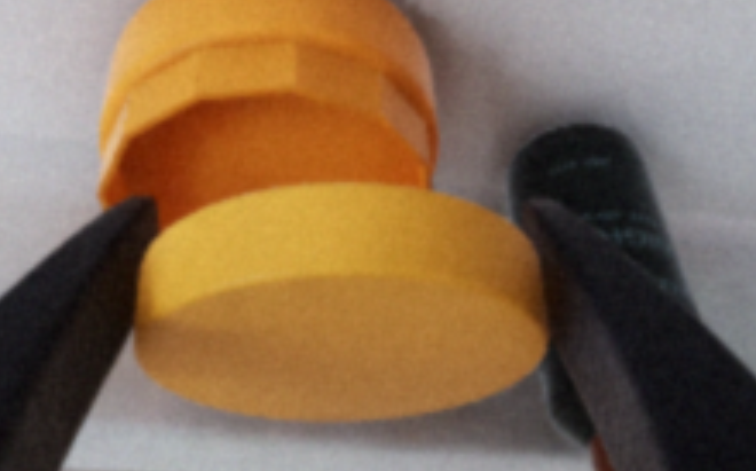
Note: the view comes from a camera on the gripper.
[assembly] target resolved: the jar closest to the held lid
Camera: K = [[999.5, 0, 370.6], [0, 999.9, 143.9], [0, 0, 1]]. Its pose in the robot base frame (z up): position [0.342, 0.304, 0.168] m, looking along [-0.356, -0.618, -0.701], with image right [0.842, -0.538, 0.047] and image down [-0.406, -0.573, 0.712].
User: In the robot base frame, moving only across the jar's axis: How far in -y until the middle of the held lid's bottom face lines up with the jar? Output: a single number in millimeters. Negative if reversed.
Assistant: -8
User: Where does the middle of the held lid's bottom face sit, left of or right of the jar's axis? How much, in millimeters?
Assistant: right, 14 mm
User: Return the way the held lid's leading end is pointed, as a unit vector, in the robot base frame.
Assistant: [0.13, 0.17, -0.98]
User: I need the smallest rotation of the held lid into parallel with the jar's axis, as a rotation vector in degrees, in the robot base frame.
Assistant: [-10, 7, 0]
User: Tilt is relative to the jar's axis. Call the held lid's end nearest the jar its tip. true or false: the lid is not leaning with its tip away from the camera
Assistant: true
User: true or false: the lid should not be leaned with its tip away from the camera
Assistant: false
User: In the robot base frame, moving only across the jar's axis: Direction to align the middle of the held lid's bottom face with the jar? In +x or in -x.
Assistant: -x
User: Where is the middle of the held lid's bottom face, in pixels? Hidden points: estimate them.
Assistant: (341, 278)
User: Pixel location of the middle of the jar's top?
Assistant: (269, 210)
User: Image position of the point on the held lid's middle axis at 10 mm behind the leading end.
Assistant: (341, 328)
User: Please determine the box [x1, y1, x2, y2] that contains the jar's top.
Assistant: [98, 87, 433, 308]
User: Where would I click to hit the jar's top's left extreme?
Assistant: (99, 211)
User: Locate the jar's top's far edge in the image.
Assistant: (273, 309)
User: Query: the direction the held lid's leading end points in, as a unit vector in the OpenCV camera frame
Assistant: [-0.03, -0.84, 0.54]
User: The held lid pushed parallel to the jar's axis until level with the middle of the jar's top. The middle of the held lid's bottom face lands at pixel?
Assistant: (339, 209)
